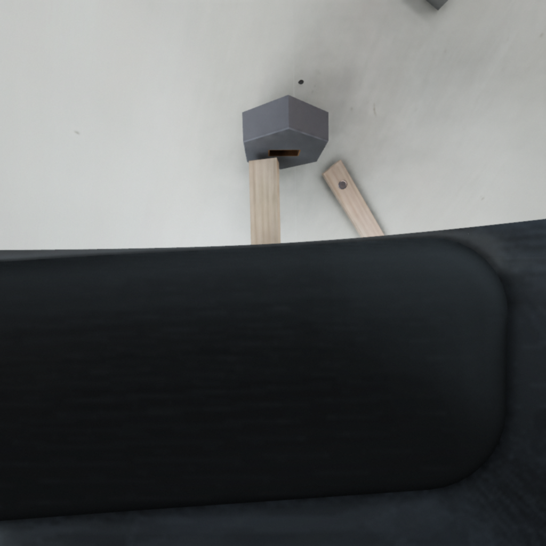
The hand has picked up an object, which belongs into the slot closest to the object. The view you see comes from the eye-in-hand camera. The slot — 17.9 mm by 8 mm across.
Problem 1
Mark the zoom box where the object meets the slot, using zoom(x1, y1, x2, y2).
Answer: zoom(170, 130, 300, 260)
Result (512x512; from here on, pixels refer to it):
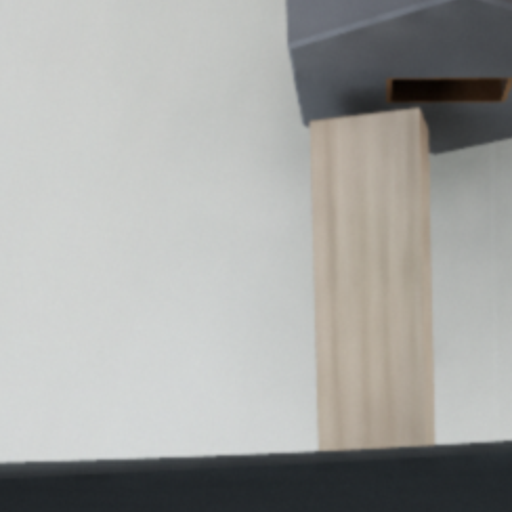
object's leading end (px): [369, 123]
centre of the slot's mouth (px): [448, 90]
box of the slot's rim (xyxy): [390, 78, 508, 101]
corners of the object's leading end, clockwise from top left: [308, 119], [419, 105], [428, 127], [322, 140]
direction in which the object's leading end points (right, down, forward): [-0.03, -1.00, -0.03]
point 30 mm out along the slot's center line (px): [451, 285]
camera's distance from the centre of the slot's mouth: 15.8 cm
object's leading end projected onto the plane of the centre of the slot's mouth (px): [368, 80]
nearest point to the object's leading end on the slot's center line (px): [449, 132]
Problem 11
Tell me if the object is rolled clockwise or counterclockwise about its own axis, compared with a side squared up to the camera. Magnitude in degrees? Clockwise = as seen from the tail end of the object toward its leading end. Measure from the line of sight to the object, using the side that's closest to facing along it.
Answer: counterclockwise, 13°
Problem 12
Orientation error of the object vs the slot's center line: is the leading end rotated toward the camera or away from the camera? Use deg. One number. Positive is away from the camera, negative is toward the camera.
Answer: +3
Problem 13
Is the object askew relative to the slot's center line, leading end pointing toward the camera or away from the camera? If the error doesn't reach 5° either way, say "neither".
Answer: neither
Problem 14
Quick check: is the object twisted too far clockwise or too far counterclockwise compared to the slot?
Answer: counterclockwise
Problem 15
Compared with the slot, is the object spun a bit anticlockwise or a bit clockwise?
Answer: anticlockwise
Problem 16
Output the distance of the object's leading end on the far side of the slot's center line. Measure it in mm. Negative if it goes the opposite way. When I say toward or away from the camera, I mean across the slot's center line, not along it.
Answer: -4
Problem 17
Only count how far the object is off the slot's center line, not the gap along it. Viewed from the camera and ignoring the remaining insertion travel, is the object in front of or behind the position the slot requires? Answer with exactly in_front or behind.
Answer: in_front
